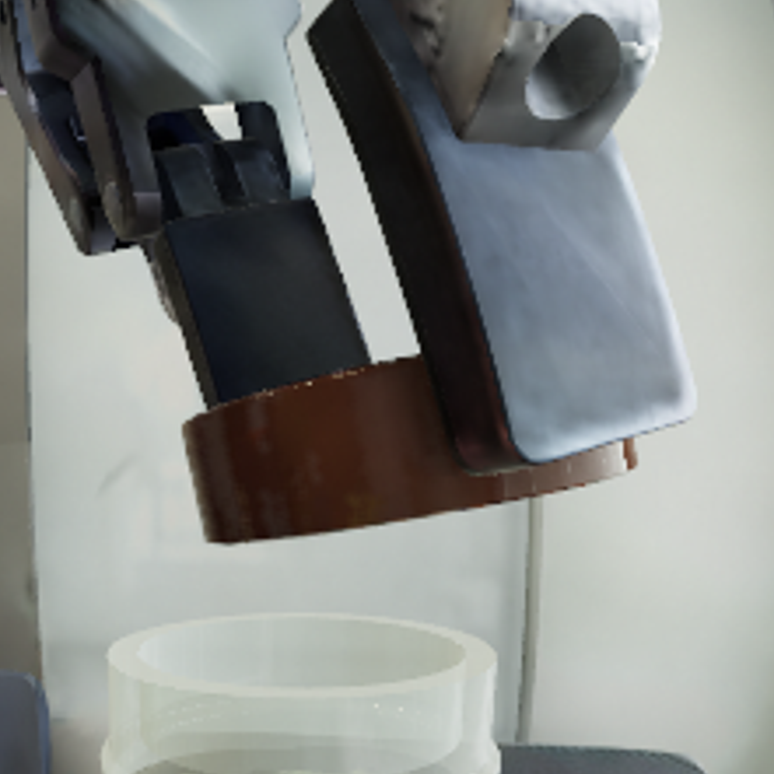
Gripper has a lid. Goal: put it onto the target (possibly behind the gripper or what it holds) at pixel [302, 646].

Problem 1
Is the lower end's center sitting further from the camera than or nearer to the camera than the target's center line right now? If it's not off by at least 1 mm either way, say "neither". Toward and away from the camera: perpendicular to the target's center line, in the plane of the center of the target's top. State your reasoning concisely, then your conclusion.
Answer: Lower end at [421, 497], target at [302, 646]
Gap along the axis ≈ 14.2 mm
Pushed straight on, it lands at [418, 635]
Its miss has a component of 13.0 px further from the camera
Scale that way ≈ 2.0 px/mm
Offset = 13.0 / 2.0 = 6.5 mm
So: Further

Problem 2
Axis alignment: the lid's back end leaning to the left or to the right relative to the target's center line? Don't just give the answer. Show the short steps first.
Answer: Lower end at [421, 497]
10 mm back along its center line: [401, 401]
If it were straight, that would be at [420, 399]
The difference has a component of 19.7 px to the left
At about 9.88 px/mm, that's 19.7 / 9.88 = 2.0 mm
Its back end leans asin(2.0 / 10) = 12° that way, so its lower end points to the right
So: Left

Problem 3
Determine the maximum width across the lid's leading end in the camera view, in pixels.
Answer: 439 px

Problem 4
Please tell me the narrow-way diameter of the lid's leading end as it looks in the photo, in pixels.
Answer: 37 px

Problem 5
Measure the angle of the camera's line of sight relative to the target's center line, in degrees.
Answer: 78°
